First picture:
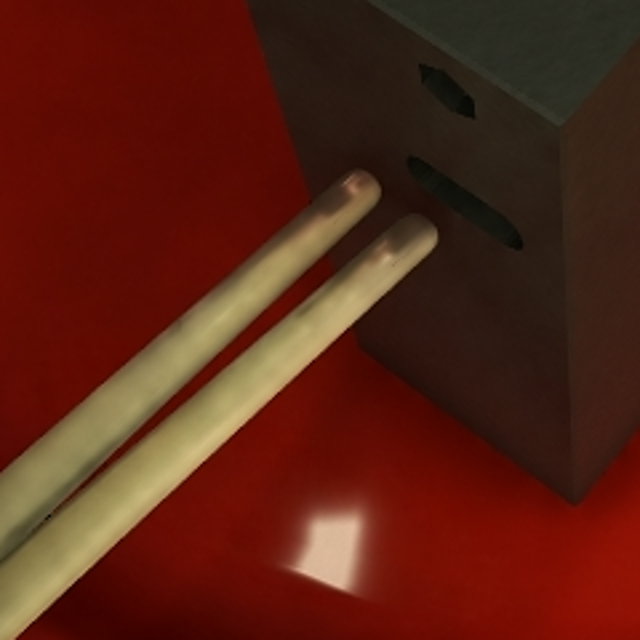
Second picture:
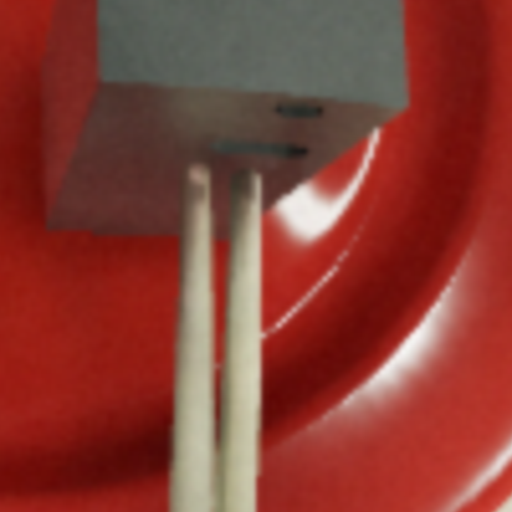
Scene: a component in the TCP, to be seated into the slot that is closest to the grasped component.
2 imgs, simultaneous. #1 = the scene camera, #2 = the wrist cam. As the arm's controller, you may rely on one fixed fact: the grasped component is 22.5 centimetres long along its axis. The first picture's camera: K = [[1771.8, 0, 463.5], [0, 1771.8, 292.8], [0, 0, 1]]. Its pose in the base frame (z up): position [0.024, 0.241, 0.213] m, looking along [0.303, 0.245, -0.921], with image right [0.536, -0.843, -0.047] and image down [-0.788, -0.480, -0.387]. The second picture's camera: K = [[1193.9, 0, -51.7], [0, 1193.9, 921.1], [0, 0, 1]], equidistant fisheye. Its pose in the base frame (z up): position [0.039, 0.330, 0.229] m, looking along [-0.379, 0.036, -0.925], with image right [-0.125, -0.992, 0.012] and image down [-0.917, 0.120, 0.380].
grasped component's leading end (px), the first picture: [399, 202]
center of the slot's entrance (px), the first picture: [464, 203]
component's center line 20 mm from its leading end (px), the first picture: [236, 348]
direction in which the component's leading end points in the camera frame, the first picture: [0.67, -0.64, 0.39]
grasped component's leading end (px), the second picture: [220, 168]
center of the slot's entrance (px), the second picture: [259, 148]
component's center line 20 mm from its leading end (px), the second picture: [219, 308]
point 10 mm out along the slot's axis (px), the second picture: [261, 219]
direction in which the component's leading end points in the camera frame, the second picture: [0.04, -0.97, -0.24]
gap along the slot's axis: 3.0 mm
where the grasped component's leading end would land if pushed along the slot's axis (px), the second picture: [219, 147]
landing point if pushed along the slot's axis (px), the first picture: [420, 177]
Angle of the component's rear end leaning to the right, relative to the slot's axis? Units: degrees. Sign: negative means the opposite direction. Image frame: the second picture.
-1
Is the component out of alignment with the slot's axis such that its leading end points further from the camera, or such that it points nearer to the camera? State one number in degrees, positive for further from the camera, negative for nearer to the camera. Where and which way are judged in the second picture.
+9
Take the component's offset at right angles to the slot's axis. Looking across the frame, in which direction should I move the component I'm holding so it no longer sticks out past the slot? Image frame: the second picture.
To the right.
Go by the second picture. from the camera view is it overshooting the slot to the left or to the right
to the left
